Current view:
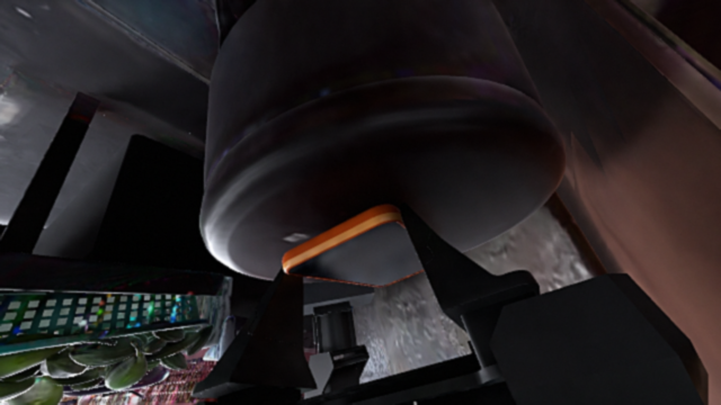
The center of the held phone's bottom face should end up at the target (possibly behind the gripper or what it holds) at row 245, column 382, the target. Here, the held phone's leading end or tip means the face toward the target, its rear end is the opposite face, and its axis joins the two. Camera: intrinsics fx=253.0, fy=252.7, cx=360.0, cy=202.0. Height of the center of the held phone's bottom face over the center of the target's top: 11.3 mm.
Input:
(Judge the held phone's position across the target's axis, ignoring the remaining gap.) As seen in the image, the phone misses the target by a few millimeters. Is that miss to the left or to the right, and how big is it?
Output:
To the left, 2 mm
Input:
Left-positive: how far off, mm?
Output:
2 mm
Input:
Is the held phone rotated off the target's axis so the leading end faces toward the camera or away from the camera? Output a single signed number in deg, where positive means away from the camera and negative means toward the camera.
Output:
1.1
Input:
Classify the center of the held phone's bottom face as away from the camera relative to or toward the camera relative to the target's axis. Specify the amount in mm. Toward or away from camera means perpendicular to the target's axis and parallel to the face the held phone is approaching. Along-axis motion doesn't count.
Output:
Hard to tell from this view: probably between 24 mm toward and 9 mm toward. I'd look again from closer, or from another side.
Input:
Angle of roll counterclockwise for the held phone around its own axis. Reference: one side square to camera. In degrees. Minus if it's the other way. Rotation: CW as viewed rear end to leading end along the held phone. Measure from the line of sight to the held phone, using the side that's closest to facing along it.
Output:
17.3
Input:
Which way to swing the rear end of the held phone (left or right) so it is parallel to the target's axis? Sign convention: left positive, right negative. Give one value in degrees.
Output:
7.1
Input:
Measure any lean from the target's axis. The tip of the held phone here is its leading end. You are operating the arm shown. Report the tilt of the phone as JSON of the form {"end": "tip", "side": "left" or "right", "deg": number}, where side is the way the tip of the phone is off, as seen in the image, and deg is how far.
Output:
{"end": "tip", "side": "left", "deg": 7.1}
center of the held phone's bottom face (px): (381, 252)
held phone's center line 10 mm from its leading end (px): (385, 263)
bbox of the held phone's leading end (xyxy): [275, 197, 441, 277]
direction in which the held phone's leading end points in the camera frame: [-0.28, -0.83, 0.48]
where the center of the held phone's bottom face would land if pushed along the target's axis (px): (378, 239)
